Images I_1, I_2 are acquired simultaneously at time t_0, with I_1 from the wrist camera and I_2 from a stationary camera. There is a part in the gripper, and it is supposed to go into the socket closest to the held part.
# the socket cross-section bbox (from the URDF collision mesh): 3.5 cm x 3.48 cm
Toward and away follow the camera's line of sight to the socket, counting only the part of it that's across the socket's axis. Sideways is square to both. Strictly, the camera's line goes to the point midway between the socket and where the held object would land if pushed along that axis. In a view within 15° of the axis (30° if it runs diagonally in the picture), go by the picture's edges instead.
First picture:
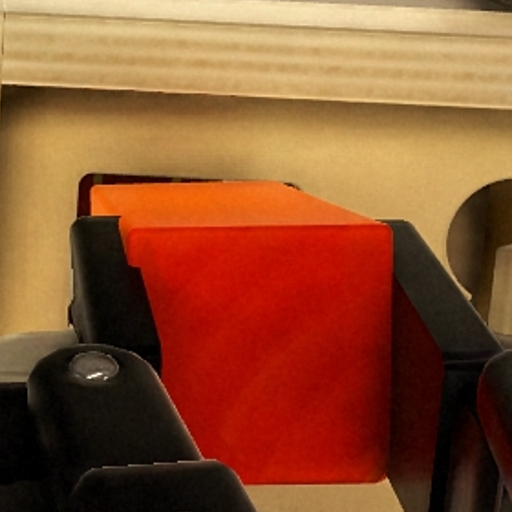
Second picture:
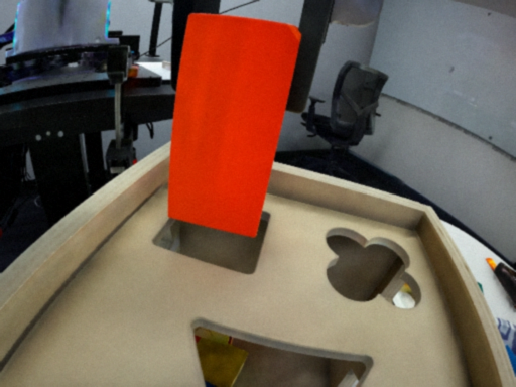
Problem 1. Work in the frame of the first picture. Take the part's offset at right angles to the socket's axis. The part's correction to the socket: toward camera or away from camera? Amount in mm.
Away from camera, 3 mm.

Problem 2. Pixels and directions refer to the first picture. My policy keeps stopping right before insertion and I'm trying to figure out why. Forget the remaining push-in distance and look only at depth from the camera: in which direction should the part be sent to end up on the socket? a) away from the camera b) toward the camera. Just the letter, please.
a

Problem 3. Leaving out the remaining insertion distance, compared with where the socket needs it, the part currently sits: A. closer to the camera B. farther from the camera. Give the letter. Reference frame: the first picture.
A

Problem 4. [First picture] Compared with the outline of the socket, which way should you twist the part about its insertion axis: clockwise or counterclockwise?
Twist it clockwise.

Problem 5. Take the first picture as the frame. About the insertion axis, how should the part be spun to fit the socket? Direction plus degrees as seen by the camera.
CW 5°

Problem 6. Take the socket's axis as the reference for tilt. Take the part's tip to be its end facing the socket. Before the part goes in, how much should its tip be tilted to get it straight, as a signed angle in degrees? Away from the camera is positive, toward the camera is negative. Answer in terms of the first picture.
-4°

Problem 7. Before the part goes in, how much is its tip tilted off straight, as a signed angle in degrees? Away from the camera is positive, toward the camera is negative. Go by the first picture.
+4°

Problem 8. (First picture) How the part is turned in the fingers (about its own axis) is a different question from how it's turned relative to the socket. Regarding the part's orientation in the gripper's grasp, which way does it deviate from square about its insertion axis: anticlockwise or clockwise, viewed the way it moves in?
Anticlockwise

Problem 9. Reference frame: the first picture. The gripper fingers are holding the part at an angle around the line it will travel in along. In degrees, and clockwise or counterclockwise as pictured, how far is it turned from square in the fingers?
2 degrees, counterclockwise
